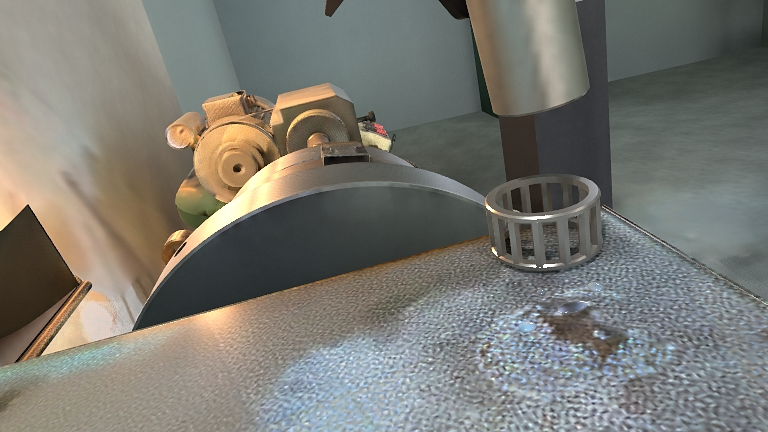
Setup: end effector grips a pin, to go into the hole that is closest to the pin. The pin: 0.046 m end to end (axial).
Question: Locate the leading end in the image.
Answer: (540, 100)

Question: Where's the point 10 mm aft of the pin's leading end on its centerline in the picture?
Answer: (530, 53)

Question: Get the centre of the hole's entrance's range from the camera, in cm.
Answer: 11.9 cm

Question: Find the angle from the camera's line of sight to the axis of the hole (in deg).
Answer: 67 deg

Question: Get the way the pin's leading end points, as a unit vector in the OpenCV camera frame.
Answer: [0.31, 0.88, 0.36]

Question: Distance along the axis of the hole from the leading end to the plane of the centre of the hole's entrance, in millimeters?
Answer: 20.3 mm

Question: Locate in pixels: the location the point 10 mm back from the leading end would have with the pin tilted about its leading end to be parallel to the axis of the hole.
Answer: (535, 52)

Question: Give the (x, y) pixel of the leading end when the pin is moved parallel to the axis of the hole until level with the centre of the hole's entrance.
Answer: (548, 189)

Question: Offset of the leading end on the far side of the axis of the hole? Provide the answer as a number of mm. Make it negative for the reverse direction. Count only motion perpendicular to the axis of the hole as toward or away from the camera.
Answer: +1.9

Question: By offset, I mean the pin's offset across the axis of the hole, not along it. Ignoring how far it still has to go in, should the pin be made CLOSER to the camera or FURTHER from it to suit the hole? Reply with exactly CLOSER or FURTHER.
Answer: CLOSER

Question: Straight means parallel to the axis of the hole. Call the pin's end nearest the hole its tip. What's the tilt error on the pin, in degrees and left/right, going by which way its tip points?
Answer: 6° right

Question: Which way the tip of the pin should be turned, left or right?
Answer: It should be turned to the left.
